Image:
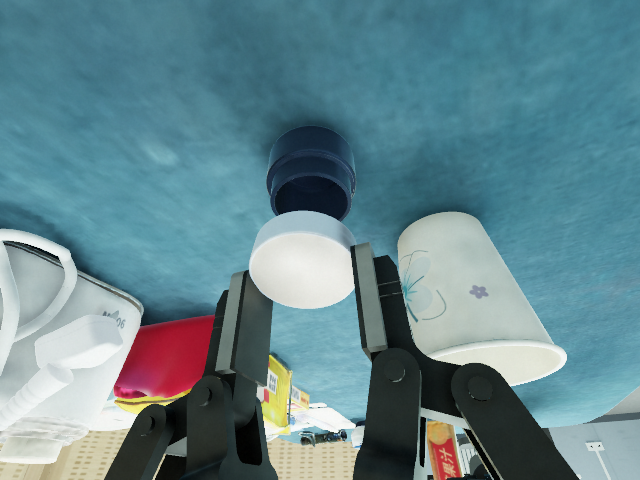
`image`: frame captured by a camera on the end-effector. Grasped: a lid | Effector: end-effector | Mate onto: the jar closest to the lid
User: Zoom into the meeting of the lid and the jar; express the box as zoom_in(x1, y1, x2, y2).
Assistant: zoom_in(200, 140, 400, 340)
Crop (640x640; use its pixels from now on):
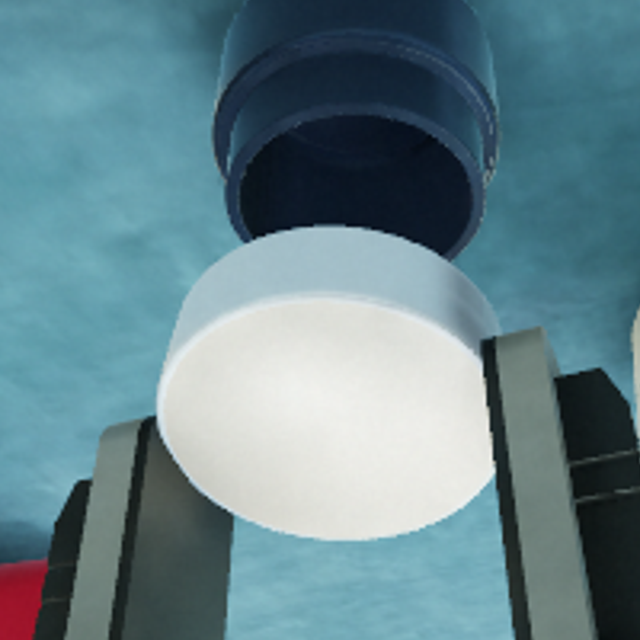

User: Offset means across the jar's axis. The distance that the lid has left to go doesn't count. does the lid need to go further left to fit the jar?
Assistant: no

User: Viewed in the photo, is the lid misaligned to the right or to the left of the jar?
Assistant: Left

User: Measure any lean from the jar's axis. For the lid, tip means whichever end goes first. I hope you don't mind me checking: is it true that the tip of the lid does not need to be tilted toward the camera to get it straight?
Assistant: No

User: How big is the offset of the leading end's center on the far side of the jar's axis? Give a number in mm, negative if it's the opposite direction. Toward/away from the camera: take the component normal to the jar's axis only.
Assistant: 0.0

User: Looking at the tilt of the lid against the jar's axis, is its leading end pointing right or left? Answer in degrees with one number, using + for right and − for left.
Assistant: 3

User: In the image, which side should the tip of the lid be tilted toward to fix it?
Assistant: Left

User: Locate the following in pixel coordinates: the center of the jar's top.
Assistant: [355, 206]

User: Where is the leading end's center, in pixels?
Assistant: [339, 360]

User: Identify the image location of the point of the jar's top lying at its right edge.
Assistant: [487, 209]

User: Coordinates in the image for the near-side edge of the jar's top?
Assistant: [358, 101]

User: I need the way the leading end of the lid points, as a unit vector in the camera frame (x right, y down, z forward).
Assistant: [0.04, -0.65, 0.76]

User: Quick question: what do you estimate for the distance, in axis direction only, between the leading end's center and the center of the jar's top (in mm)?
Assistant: 26.6 mm

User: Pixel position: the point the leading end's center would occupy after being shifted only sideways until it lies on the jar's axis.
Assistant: [354, 360]

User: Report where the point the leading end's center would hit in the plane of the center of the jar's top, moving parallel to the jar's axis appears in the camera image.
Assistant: [343, 205]
